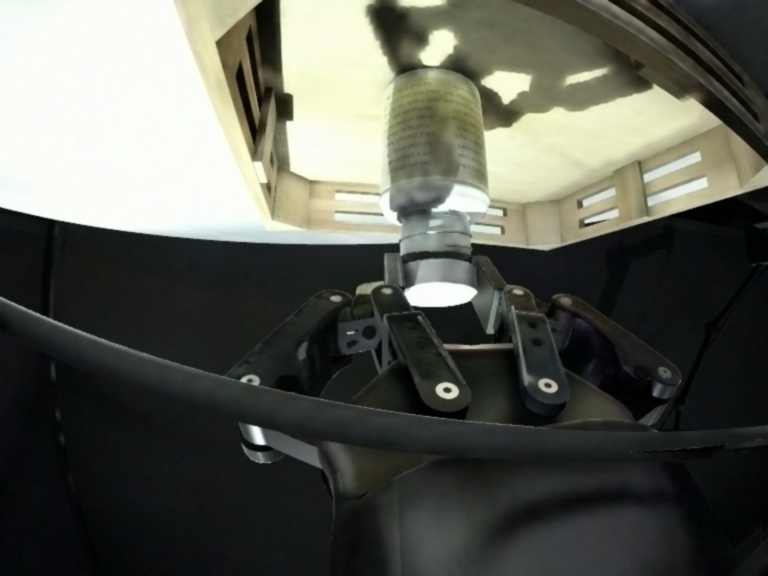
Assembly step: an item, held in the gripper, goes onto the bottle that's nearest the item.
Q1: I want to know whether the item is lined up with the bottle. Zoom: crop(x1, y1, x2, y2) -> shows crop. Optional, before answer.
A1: crop(340, 220, 490, 370)
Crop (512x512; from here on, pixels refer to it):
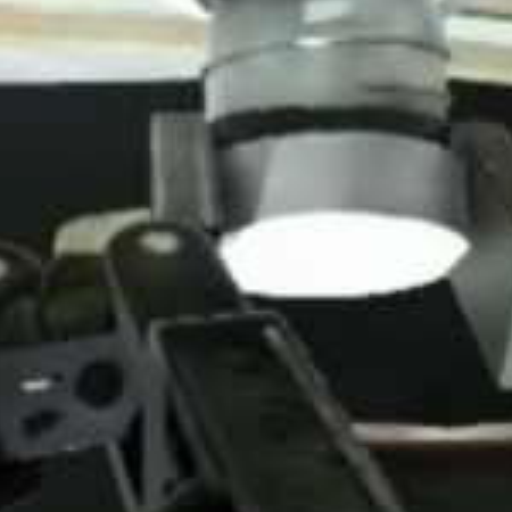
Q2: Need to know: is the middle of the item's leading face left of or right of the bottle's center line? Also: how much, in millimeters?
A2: Right, 0.1 mm
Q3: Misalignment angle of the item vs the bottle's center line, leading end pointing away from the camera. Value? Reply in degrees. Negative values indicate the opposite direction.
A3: 12.9
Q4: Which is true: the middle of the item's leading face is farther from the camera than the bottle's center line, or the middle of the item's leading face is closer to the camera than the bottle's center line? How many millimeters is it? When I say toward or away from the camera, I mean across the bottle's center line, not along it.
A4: Can't tell exactly from this view: somewhere between 5.0 mm closer and 7.0 mm farther. I'd look again from closer, or from another side.
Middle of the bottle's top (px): [326, 127]
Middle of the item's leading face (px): [327, 184]
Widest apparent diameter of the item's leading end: 282 px
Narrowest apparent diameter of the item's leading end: 97 px
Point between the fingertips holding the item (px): [323, 178]
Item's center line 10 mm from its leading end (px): [330, 252]
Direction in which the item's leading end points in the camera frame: [0.01, -0.95, 0.31]
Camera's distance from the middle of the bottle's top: 17.5 cm
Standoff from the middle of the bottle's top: 8.5 mm
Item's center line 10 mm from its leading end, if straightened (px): [327, 255]
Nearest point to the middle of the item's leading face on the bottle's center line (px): [327, 186]
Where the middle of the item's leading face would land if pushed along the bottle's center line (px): [327, 125]
